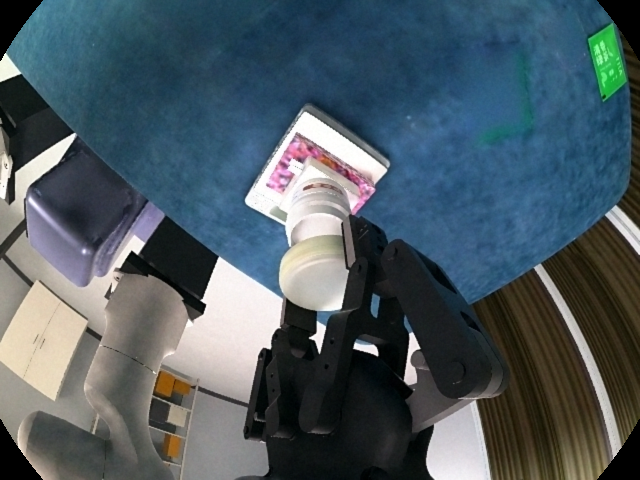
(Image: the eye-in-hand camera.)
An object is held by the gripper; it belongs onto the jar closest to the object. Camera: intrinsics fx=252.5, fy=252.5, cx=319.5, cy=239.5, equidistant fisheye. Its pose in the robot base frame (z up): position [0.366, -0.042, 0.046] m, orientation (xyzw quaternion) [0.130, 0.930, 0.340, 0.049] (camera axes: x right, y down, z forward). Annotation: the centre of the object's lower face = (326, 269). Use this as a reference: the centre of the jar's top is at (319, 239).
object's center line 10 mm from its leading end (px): (328, 282)
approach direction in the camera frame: [0.00, -0.65, 0.76]
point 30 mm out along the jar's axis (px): (319, 272)
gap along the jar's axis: 29.6 mm
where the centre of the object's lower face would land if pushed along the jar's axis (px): (326, 237)
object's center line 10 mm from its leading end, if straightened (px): (327, 282)
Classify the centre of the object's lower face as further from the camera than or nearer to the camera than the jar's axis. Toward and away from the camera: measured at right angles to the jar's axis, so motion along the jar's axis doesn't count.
nearer
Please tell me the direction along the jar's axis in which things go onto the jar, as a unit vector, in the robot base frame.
[0.00, 0.00, -1.00]
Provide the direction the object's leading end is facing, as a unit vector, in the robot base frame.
[0.05, -0.06, -1.00]
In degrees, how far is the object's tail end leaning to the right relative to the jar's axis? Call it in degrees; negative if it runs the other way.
3
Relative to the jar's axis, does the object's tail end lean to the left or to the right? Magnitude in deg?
3° right
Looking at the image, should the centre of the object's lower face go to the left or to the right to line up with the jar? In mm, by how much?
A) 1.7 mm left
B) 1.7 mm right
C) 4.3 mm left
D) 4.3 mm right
C
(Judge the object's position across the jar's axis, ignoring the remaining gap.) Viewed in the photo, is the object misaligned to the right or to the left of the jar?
Right
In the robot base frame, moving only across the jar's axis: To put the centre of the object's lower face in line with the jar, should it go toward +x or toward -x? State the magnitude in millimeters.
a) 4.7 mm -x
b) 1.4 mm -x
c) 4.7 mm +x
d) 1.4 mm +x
c
